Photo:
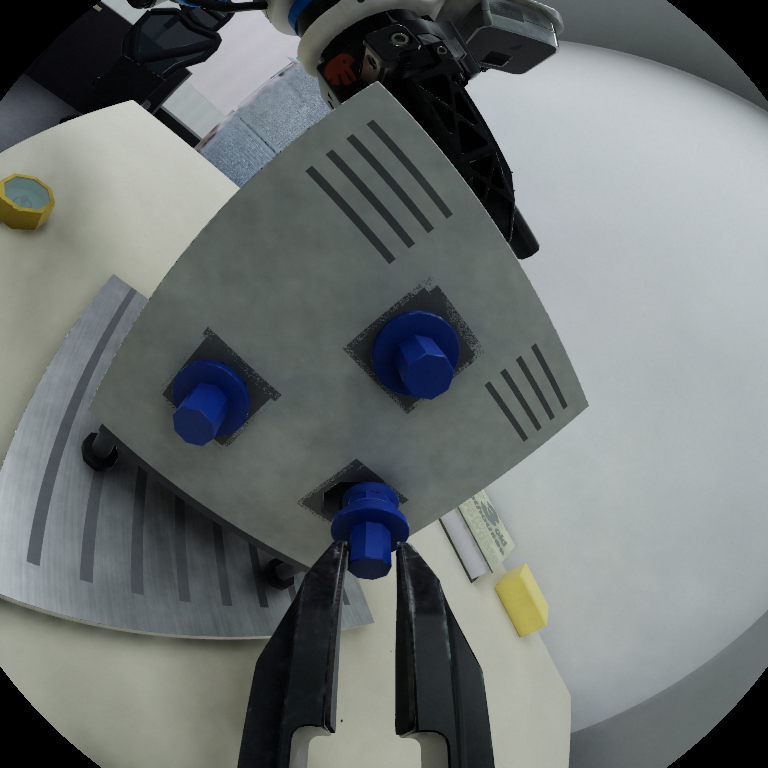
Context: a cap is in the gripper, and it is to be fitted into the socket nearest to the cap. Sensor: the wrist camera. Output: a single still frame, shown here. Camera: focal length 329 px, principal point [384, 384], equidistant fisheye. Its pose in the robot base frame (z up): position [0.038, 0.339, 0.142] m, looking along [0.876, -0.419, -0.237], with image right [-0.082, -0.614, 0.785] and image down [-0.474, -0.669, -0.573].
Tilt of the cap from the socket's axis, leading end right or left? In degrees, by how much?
right, 6°

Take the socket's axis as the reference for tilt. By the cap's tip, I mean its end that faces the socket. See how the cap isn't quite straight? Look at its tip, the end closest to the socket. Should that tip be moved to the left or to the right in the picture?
Left

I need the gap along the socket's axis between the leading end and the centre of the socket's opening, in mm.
3.3 mm

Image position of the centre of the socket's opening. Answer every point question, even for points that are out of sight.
[350, 503]

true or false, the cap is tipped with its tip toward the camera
false

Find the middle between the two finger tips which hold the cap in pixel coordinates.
[368, 546]

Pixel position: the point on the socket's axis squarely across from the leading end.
[351, 510]

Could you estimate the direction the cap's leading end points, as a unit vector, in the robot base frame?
[1.00, -0.09, 0.01]

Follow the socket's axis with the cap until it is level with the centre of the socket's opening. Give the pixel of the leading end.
[369, 491]

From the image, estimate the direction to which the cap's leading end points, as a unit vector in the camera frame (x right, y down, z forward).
[-0.02, -0.41, 0.91]

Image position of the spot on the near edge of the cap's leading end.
[369, 478]

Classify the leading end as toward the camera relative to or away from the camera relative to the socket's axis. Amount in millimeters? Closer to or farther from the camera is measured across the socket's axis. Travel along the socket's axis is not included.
toward, 5.1 mm

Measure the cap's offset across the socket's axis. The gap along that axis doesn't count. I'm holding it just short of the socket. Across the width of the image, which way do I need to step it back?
To the left.

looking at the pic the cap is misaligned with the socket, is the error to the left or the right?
to the right

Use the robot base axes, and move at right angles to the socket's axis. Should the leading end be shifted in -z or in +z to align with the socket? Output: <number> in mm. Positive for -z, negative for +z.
+8.5

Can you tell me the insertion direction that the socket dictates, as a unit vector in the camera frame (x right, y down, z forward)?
[-0.13, -0.44, 0.89]

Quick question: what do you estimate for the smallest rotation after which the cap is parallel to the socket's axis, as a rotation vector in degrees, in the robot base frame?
[0, 4, 5]

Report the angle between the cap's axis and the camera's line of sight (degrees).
44°

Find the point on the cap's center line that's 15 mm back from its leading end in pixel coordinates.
[369, 533]

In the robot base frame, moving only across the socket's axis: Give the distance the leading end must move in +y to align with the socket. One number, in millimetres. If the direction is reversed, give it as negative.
0.0

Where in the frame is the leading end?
[370, 498]
